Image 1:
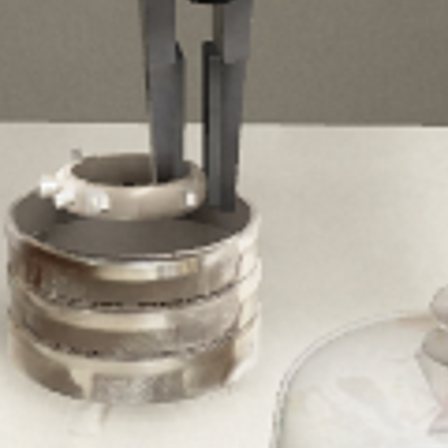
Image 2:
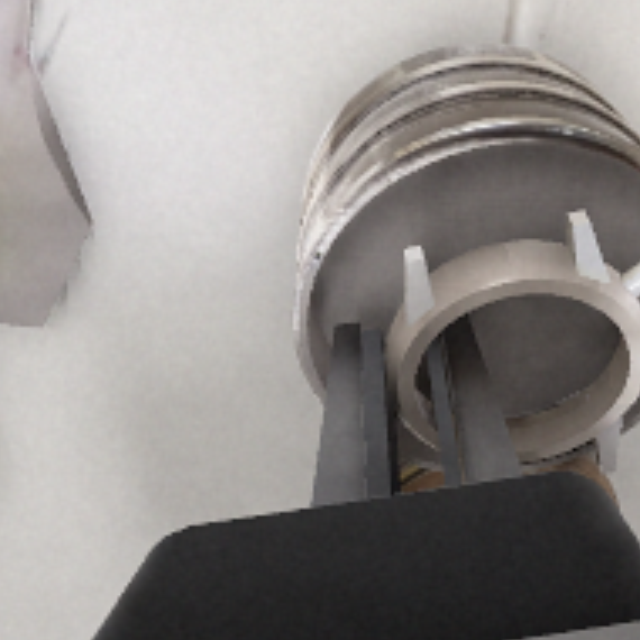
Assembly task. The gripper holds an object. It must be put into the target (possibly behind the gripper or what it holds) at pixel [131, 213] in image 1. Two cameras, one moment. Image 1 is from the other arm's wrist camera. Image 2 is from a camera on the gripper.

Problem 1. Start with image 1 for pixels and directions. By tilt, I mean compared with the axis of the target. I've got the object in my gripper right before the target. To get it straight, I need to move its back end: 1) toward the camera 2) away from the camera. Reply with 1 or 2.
1

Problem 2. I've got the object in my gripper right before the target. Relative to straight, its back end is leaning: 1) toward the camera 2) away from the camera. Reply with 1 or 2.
2

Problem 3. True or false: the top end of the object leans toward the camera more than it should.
False
